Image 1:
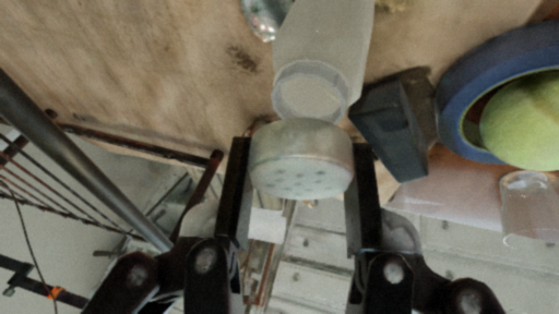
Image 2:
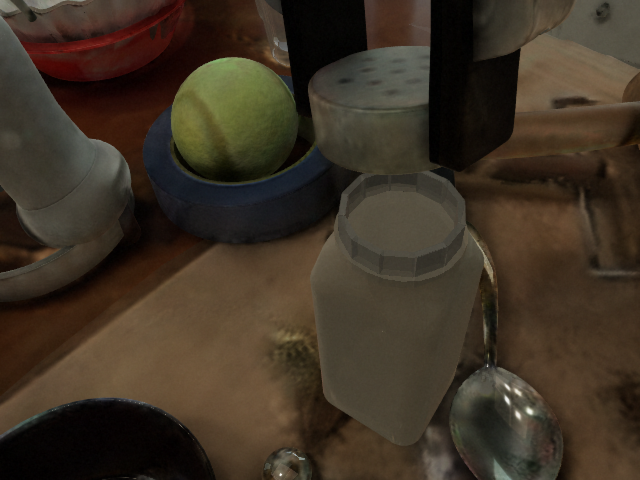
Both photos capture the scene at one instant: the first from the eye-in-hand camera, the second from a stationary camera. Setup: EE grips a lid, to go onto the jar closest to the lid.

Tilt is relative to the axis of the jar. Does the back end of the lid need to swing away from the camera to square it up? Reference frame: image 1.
No
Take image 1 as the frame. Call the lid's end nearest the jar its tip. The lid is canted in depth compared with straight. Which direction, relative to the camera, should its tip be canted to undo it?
Away from the camera
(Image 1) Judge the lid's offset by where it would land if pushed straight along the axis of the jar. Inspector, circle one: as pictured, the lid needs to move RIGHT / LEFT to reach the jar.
Left
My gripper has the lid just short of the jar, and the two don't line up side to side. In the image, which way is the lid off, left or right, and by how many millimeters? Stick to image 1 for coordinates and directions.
Right, 2.2 mm
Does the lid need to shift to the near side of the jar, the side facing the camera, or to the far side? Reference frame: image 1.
far
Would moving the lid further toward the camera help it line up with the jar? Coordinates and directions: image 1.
No
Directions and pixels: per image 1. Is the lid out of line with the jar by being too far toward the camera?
Yes
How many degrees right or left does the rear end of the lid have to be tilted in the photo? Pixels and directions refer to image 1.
13° left.
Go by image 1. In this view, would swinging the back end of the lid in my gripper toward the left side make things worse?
No
